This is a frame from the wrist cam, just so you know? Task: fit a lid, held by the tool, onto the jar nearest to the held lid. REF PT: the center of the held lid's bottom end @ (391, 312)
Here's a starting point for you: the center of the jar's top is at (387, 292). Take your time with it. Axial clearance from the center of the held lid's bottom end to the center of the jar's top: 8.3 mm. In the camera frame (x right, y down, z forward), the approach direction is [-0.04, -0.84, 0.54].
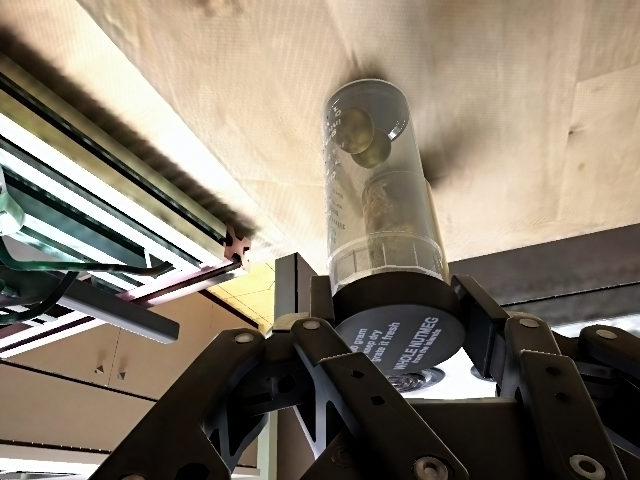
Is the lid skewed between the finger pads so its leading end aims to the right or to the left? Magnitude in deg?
right, 1 degree
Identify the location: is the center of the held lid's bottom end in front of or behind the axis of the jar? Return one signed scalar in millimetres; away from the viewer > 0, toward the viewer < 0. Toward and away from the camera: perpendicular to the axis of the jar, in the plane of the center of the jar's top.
0.4
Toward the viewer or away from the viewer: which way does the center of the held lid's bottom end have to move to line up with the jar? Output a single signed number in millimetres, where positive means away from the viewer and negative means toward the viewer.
-0.4
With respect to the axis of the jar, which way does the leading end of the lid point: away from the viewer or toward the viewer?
away
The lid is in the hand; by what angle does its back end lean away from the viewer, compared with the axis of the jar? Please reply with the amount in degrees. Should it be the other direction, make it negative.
-11
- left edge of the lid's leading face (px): (326, 320)
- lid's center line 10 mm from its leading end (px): (394, 335)
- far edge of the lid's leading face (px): (396, 345)
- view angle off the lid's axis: 57 degrees
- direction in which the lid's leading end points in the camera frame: [0.00, -0.73, 0.69]
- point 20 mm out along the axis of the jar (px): (394, 342)
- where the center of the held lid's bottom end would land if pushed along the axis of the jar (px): (388, 292)
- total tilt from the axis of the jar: 11 degrees
